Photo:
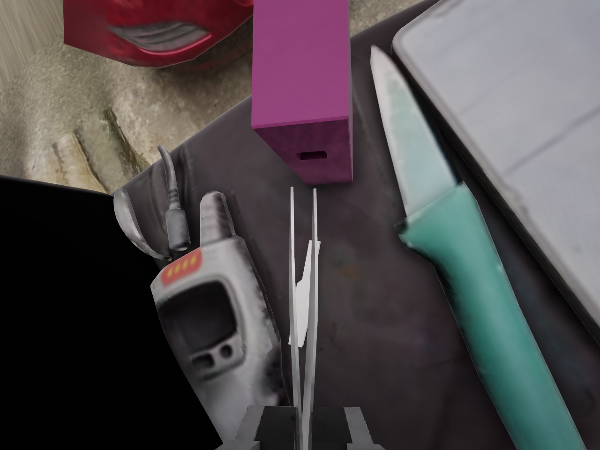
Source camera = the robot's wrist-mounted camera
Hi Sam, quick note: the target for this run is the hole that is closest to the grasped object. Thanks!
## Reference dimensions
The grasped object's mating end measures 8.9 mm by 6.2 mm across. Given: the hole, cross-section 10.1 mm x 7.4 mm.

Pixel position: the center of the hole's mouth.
(311, 155)
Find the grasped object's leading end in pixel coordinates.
(303, 188)
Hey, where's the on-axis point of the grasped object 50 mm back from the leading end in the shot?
(303, 343)
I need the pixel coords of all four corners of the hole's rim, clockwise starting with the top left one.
(294, 153), (325, 150), (328, 158), (299, 160)
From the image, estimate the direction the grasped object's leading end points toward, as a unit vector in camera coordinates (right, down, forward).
[0.00, -0.99, 0.16]
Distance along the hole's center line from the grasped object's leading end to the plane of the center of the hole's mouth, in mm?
10.6 mm
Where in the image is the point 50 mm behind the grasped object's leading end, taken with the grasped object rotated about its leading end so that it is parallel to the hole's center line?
(302, 337)
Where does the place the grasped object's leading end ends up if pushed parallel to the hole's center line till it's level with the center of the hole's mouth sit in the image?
(303, 157)
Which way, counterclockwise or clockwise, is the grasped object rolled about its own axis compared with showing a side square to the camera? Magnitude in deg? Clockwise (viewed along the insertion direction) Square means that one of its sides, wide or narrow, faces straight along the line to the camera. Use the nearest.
Clockwise, 12°
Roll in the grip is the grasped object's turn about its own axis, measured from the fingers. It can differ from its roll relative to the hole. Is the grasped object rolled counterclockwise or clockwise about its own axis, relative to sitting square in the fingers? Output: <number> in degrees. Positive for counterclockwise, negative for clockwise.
-13
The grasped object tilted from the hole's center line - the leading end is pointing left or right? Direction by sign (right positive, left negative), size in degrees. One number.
0
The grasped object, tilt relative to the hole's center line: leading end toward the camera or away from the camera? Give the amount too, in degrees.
Away, 6°
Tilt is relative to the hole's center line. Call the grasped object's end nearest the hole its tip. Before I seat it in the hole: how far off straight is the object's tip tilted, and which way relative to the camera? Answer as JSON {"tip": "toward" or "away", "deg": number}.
{"tip": "away", "deg": 6}
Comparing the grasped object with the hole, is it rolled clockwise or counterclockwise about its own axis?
Clockwise
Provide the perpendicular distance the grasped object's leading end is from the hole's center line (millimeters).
3.4 mm
